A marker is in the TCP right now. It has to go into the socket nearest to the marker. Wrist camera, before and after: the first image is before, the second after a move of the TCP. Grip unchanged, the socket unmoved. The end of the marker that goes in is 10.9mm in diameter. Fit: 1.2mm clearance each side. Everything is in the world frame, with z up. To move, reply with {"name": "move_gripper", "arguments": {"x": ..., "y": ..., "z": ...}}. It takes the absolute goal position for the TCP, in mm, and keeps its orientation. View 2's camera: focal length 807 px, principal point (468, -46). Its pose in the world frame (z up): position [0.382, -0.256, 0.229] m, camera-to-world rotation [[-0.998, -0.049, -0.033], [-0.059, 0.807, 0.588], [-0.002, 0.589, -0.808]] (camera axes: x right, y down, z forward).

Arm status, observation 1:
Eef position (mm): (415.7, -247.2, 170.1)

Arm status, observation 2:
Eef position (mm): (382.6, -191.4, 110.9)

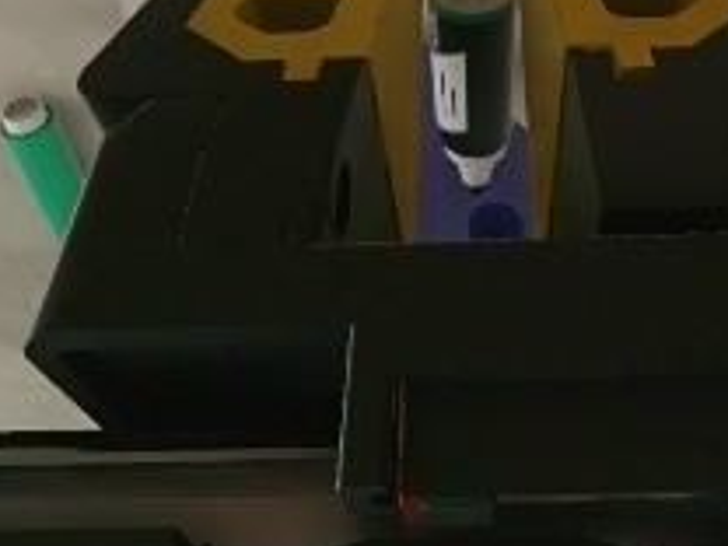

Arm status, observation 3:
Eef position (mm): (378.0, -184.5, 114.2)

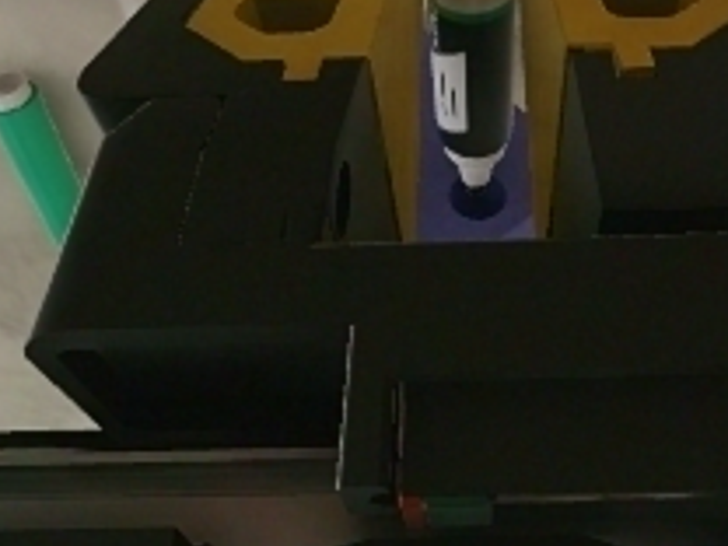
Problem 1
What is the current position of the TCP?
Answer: (378.0, -184.5, 114.2)
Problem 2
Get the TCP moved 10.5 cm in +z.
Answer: {"name": "move_gripper", "arguments": {"x": 378.0, "y": -184.5, "z": 219.2}}
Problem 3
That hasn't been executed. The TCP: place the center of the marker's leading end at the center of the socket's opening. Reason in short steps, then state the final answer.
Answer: Now at (378.0, -184.5, 114.2)
Move by (-0.4, 0.9, 0.2)
x: 378.0 - 0.4 = 377.6
y: -184.5 + 0.9 = -183.6
z: 114.2 + 0.2 = 114.4
So: {"name": "move_gripper", "arguments": {"x": 377.6, "y": -183.6, "z": 114.4}}
